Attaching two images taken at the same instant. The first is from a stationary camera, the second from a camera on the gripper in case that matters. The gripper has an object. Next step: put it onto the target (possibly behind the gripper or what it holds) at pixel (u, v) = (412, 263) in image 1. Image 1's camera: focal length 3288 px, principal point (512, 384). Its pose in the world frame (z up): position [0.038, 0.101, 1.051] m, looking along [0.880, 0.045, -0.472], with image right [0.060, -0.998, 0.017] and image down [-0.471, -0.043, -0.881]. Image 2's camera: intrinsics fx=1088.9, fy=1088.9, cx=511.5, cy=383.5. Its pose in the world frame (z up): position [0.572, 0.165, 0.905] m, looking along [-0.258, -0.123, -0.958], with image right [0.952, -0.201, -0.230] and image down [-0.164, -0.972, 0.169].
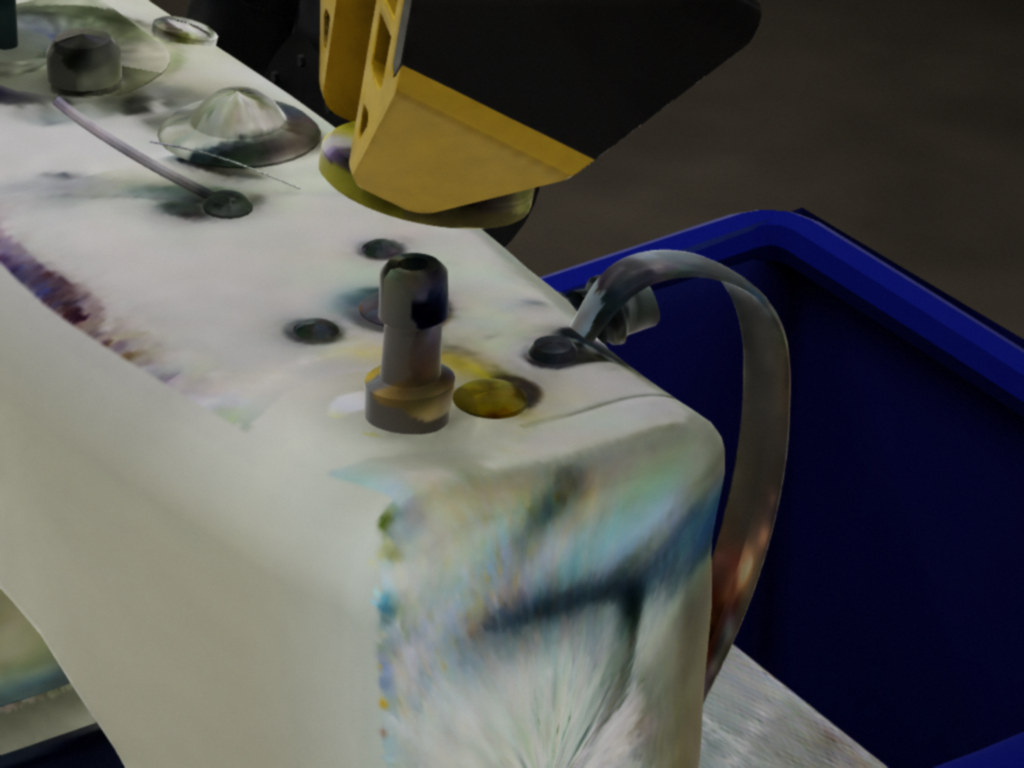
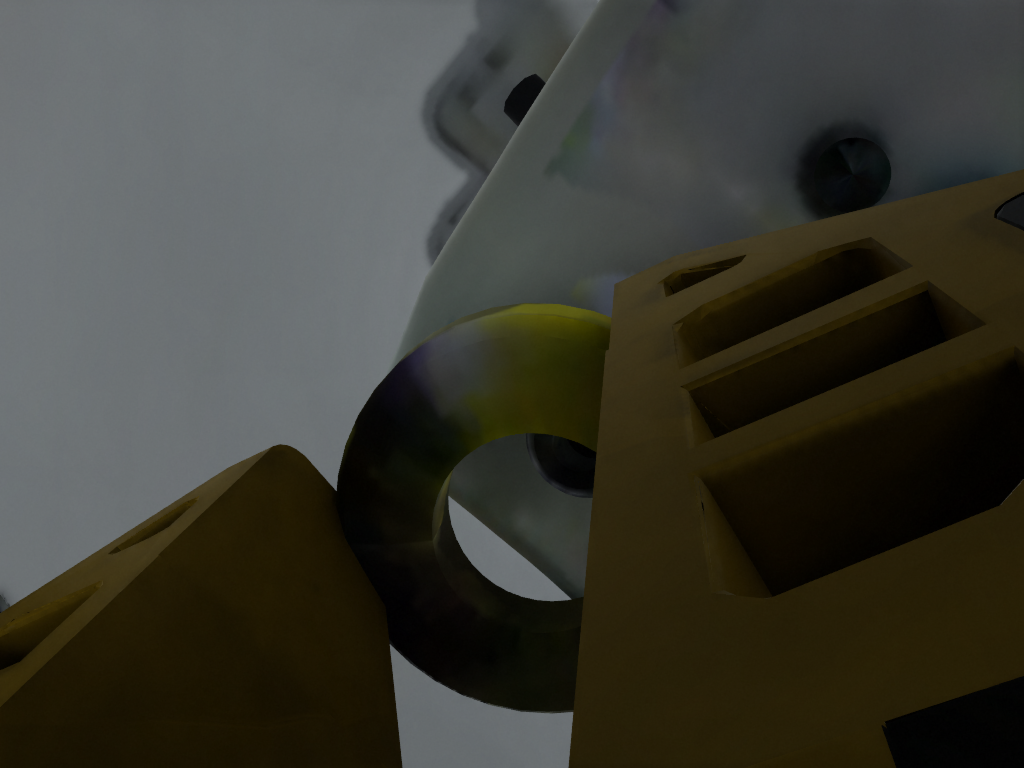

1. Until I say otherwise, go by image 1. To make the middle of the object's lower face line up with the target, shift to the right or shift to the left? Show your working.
Leading end at (424, 186), target at (412, 263)
Gap along the axis ≈ 15.3 mm
Pushed straight on, it lands at (424, 266)
Its miss has a component of 11.1 px to the right
Scale that way ≈ 5.77 px/mm
Offset = 11.1 / 5.77 = 1.9 mm
=> Left
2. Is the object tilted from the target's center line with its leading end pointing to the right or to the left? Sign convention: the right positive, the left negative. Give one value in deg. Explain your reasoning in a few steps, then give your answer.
Leading end at (424, 186)
10 mm back along its center line: (434, 132)
If it were straight, that would be at (424, 132)
The difference has a component of 10.2 px to the right
At about 5.89 px/mm, that's 10.2 / 5.89 = 1.7 mm
Its rear end leans asin(1.7 / 10) = 10° that way, so its leading end points to the left
=> -10
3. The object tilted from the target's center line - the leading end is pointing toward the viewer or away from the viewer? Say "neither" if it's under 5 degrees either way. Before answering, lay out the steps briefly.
If it were straight, the object would be seen about 65° from end-on
It's seen about 68° from end-on
Its rear end leans 68 - 65 = 3° away from the viewer, so its leading end points toward the viewer
=> neither
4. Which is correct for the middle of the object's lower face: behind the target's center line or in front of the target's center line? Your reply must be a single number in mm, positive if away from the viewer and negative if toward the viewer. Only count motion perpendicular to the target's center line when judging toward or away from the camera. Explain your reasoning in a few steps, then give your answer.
Image 1: leading end at (424, 186), target at (412, 263)
Image 2: leading end at (541, 507), target at (579, 444)
Let g be the gap along the axis, d the offset away from image 1's camera, and s the offset to the right in image 1
s ≈ 1.9 mm
In image 1 it looks 13.2 mm out along the axis: 0.9 g + 0.44 d = 13.2
In image 2 it looks 6.4 mm out along the axis: 0.28 g - 0.76 d + 0.59 s = 6.4
Solving: g = 15.3 mm, d = -1.3 mm
=> -1.3
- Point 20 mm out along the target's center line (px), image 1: (413, 158)
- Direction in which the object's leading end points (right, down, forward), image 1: [-0.19, 0.88, 0.43]
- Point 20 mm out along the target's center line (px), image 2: (537, 498)
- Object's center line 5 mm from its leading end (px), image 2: (534, 533)
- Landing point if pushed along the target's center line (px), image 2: (572, 465)
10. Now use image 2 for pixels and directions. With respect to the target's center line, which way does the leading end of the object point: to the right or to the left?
Left
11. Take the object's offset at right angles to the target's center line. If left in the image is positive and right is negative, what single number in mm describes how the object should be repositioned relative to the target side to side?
-0.6 mm
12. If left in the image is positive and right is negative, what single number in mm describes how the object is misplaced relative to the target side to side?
+0.6 mm
